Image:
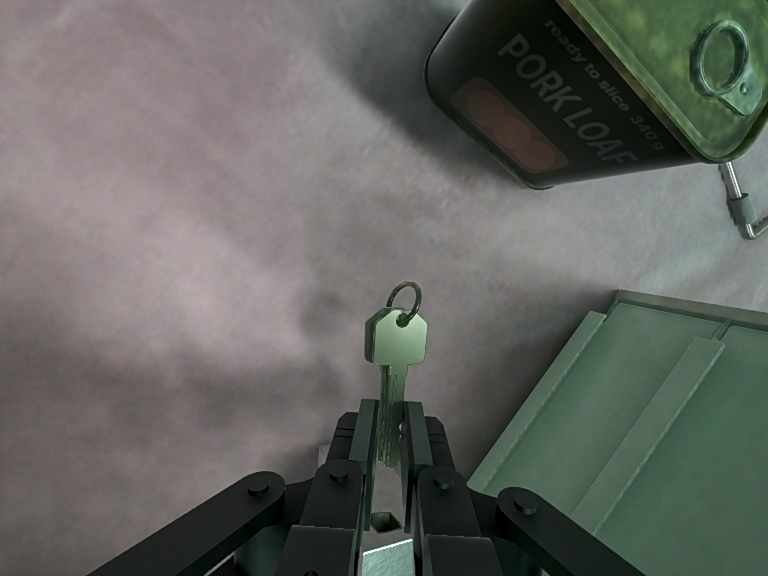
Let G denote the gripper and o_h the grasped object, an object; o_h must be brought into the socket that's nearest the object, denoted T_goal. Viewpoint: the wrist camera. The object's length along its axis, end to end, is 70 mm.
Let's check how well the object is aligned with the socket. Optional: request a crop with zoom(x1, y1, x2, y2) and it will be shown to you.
zoom(290, 330, 500, 540)
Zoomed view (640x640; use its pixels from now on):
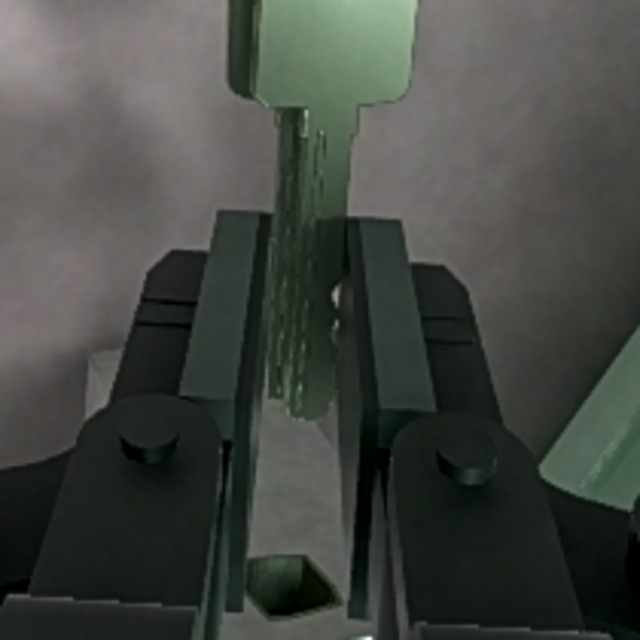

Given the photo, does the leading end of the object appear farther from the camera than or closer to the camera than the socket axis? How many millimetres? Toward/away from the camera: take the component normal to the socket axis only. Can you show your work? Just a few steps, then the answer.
Leading end at (294, 408), socket at (284, 583)
Gap along the axis ≈ 20.0 mm
Pushed straight in, it lands at (281, 554)
Its miss has a component of 28.4 px farther from the camera
Scale that way ≈ 6.11 px/mm
Offset = 28.4 / 6.11 = 4.6 mm
=> 4.6 mm farther

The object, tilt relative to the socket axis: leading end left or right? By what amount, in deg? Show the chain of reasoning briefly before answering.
Leading end at (294, 408)
30 mm back along its center line: (310, 177)
If it were straight, that would be at (316, 178)
The difference has a component of 5.7 px left
At about 8.26 px/mm, that's 5.7 / 8.26 = 0.7 mm
Its back end leans asin(0.7 / 30) = 1° that way, so its leading end points right
=> 1° right
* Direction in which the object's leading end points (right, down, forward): [-0.06, 0.99, 0.12]
